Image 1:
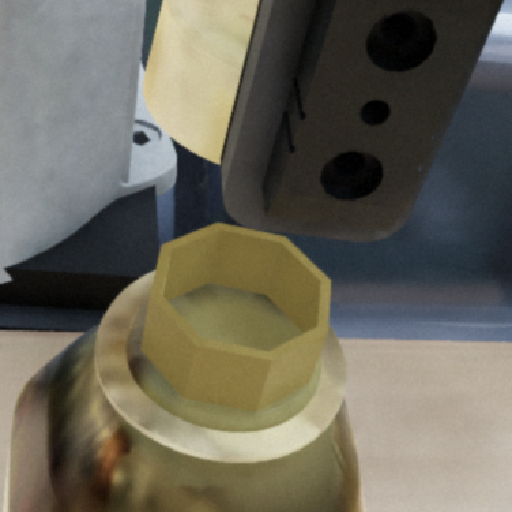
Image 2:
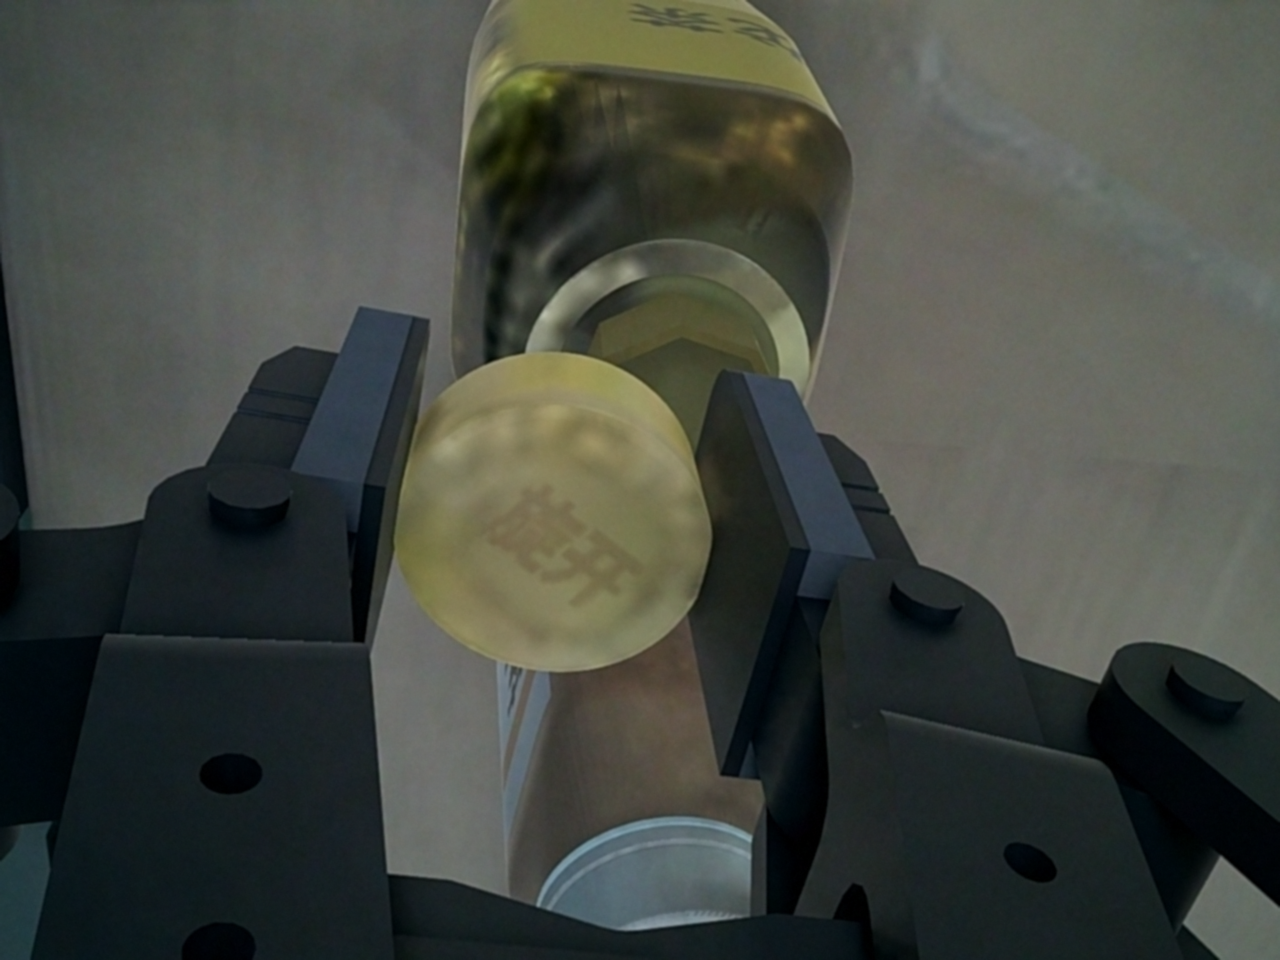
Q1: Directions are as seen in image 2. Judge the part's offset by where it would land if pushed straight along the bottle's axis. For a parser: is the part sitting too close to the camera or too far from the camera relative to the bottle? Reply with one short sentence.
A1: It is too close to the camera.

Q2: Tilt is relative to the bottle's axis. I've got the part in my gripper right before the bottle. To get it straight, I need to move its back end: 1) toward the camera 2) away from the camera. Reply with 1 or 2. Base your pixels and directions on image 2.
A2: 2

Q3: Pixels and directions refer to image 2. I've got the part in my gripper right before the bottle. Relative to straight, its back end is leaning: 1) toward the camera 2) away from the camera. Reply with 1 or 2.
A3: 1

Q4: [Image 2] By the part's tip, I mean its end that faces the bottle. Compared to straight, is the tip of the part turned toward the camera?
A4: No

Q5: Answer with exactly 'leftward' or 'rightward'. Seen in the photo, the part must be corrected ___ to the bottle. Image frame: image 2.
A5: rightward
